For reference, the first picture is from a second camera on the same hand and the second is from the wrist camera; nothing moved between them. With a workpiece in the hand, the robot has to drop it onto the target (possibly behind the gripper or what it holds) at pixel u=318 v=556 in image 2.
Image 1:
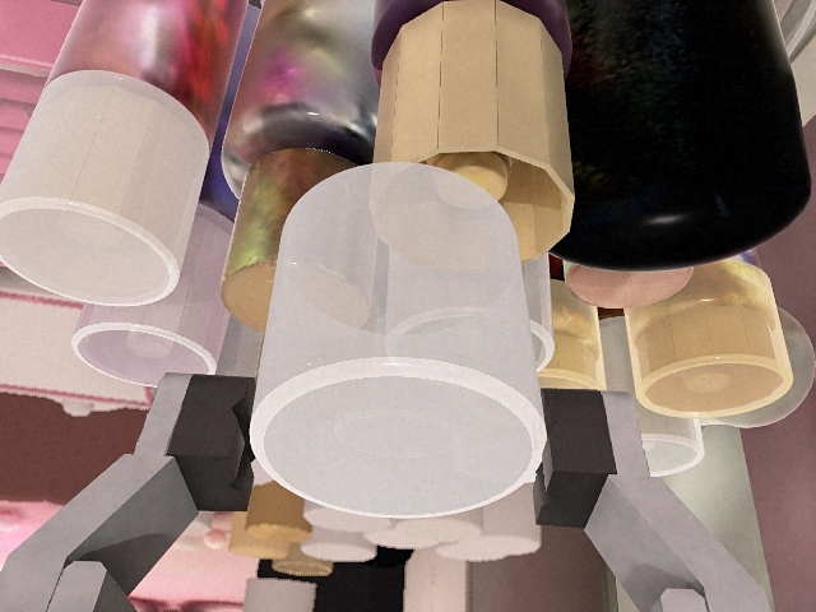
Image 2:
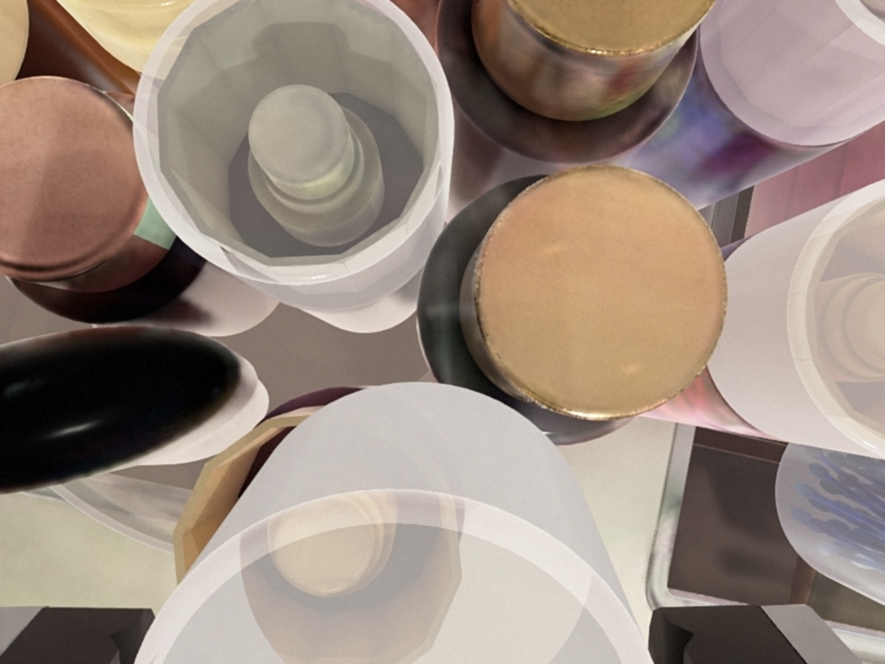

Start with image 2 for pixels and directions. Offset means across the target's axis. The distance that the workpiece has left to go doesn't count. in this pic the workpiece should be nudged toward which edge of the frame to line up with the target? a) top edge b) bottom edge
b
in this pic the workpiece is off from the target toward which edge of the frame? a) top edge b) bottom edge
a
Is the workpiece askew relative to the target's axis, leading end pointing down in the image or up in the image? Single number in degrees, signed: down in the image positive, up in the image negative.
-11
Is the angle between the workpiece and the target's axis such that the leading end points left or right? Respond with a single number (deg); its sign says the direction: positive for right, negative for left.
2
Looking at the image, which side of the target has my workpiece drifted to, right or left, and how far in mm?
Right, 15 mm
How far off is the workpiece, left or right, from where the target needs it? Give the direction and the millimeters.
15 mm right
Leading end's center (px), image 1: (399, 258)
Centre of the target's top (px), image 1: (470, 217)
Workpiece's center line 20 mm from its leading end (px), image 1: (397, 332)
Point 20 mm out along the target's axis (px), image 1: (470, 298)
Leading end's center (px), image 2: (416, 554)
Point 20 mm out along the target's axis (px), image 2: (302, 589)
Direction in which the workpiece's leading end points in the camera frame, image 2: [0.00, -0.14, 0.99]
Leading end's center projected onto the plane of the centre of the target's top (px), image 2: (416, 541)
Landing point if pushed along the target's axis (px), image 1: (401, 221)
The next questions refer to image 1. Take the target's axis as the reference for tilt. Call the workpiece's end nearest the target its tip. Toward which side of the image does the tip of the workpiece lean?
Left
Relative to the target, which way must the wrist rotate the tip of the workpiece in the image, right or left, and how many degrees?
Right, 2 degrees
